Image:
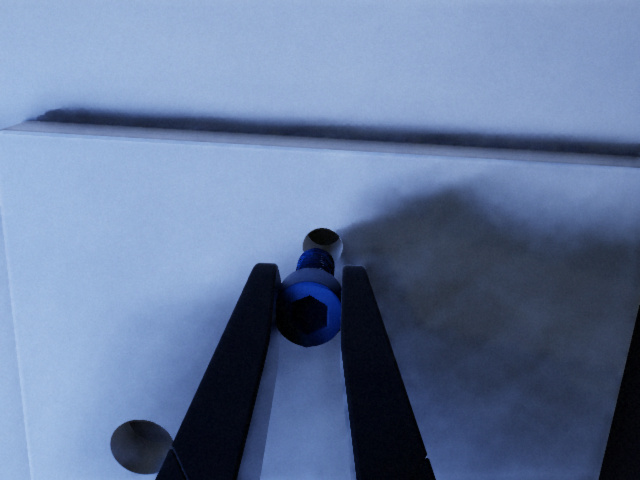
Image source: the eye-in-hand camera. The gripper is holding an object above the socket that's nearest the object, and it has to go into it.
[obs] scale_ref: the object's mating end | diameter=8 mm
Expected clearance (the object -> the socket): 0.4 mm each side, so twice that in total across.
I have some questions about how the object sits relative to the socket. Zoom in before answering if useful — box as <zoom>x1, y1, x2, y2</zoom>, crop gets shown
<zoom>260, 220, 420, 380</zoom>
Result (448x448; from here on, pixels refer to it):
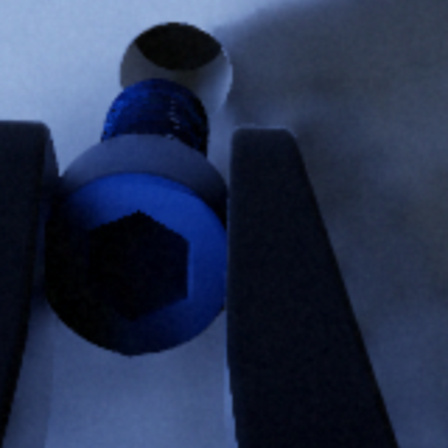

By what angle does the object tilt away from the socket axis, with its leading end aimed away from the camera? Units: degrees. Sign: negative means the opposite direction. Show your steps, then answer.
If it were straight, the object would be seen about 21° from end-on
It's seen about 18° from end-on
Its back end leans 21 - 18 = 3° towards the camera, so its leading end points away from the camera
Answer: 3

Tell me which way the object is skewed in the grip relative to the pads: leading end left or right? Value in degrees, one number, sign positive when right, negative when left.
0

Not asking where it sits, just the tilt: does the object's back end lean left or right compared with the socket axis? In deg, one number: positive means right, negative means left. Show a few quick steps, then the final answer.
Leading end at [157, 125]
20 mm back along its center line: [142, 218]
If it were straight, that would be at [145, 232]
The difference has a component of 3.8 px left
At about 14.83 px/mm, that's 3.8 / 14.83 = 0.3 mm
Its back end leans asin(0.3 / 20) = 1° that way, so its leading end points right
Answer: -1

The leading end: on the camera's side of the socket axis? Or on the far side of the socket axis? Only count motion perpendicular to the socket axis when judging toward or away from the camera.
far side

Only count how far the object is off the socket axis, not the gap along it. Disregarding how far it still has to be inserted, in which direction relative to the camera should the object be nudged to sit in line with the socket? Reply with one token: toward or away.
toward

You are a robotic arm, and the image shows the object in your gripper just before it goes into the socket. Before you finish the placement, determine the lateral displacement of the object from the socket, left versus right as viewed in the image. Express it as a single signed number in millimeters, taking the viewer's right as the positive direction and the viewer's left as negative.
-1.1 mm

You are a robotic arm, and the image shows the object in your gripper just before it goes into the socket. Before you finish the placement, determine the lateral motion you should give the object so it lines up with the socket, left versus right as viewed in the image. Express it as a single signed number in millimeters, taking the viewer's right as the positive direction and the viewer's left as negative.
+1.1 mm
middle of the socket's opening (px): [175, 75]
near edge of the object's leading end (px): [162, 76]
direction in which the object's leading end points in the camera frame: [0.04, -0.28, 0.96]
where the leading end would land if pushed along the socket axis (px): [161, 88]
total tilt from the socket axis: 3°
